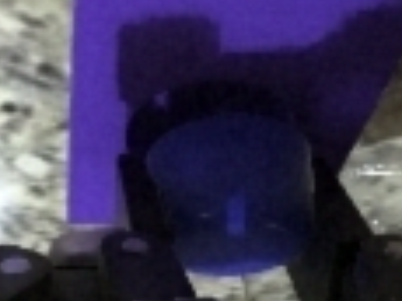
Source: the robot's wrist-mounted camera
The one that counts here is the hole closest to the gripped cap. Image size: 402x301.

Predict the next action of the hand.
Swing the gripped cap's back end 3 degrees closer to the camera, pivoting on its leading end. Shift the gripped cap 3 mm left and 2 mm closer to the camera. Then slide it straight in.
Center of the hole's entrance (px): (208, 134)
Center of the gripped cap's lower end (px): (226, 157)
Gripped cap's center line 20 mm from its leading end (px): (233, 251)
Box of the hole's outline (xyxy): [125, 80, 294, 180]
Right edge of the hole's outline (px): (294, 125)
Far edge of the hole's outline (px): (213, 179)
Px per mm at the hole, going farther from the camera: 3.0
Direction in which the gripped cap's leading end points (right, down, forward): [0.00, -0.91, 0.42]
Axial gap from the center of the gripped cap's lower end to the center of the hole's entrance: 5 mm
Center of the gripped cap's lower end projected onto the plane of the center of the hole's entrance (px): (224, 138)
